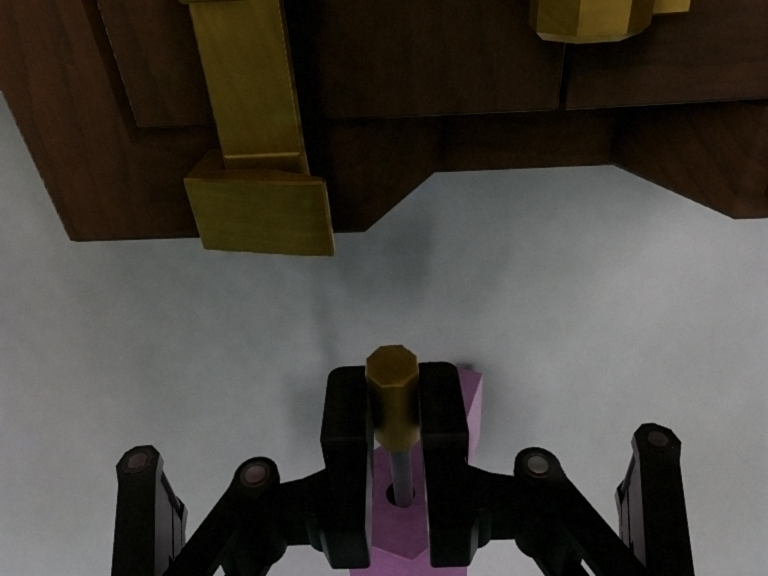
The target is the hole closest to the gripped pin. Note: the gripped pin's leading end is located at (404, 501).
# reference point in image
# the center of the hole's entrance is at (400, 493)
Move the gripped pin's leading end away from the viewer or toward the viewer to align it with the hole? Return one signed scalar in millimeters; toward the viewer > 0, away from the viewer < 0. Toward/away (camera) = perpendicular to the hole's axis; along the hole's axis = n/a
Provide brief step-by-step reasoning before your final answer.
Leading end at (404, 501), hole at (400, 493)
Gap along the axis ≈ 1.5 mm
Pushed straight in, it lands at (404, 504)
Its miss has a component of 11.2 px toward the viewer
Scale that way ≈ 3.19 px/mm
Offset = 11.2 / 3.19 = 3.5 mm
Answer: -3.5

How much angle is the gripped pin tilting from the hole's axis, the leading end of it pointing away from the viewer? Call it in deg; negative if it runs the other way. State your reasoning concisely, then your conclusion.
If it were straight, the gripped pin would be seen about 34° from end-on
It's seen about 22° from end-on
Its rear end leans 34 - 22 = 12° toward the viewer, so its leading end points away from the viewer
Answer: 12

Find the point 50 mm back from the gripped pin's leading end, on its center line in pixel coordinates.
(395, 405)

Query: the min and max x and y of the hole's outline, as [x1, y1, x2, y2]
[387, 482, 412, 504]

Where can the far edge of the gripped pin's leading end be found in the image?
(403, 492)

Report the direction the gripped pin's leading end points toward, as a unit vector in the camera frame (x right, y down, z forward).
[0.06, 0.68, 0.73]

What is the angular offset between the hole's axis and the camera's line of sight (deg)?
34 degrees

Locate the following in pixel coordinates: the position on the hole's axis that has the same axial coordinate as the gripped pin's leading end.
(400, 490)

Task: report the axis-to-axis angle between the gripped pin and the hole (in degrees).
12 degrees
